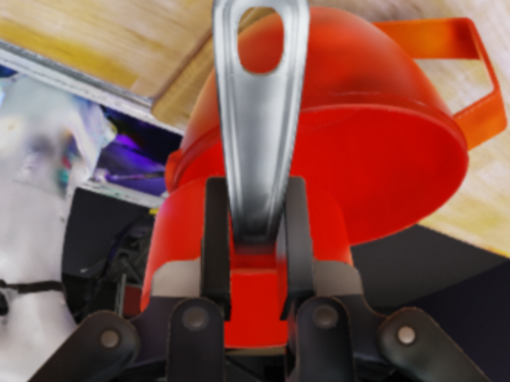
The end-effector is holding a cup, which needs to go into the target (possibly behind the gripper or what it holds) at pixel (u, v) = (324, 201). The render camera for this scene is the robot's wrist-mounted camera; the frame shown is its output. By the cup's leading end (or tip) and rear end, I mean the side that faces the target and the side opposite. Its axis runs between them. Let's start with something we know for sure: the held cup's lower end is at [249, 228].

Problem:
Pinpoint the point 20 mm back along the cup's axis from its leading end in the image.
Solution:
[249, 266]

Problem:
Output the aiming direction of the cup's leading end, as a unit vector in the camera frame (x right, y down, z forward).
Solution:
[0.02, -0.68, 0.73]

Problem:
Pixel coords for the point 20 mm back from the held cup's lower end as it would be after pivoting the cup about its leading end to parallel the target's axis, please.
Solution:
[249, 269]

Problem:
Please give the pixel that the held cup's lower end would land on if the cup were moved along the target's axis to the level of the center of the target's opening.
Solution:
[248, 211]

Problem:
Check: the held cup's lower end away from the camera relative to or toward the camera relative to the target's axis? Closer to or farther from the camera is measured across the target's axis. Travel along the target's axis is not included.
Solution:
Away

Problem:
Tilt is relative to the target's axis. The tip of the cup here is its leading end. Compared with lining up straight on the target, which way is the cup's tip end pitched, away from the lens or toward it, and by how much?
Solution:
Away from the lens, 10°

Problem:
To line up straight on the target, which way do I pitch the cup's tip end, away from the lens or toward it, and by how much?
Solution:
Toward the lens, 10°

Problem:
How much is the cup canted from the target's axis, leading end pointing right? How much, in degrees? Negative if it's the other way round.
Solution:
-1
